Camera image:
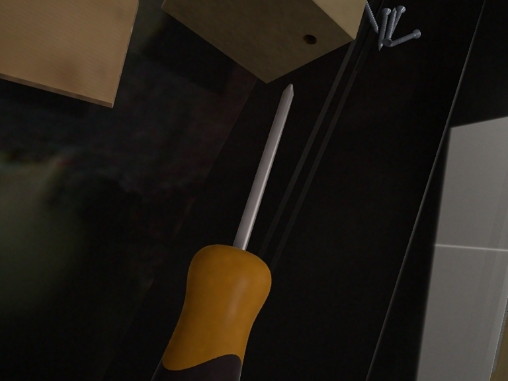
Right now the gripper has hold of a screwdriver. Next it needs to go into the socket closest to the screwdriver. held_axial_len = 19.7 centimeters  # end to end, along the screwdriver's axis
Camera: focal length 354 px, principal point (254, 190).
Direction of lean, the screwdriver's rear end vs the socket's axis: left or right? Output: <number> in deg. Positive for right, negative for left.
1
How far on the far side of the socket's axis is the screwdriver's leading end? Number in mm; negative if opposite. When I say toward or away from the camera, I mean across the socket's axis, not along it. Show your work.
Leading end at (290, 85), socket at (309, 39)
Gap along the axis ≈ 23.4 mm
Pushed straight in, it lands at (304, 44)
Its miss has a component of 5.9 px away from the camera
Scale that way ≈ 1.42 px/mm
Offset = 5.9 / 1.42 = 4.2 mm
Answer: 4.2
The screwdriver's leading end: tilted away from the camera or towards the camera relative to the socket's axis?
Away
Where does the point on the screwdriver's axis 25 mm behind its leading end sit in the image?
(277, 125)
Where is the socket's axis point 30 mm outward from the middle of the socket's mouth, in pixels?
(291, 93)
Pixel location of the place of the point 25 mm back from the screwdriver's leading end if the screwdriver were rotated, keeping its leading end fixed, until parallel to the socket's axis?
(275, 132)
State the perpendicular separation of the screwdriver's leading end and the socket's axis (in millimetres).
4.4
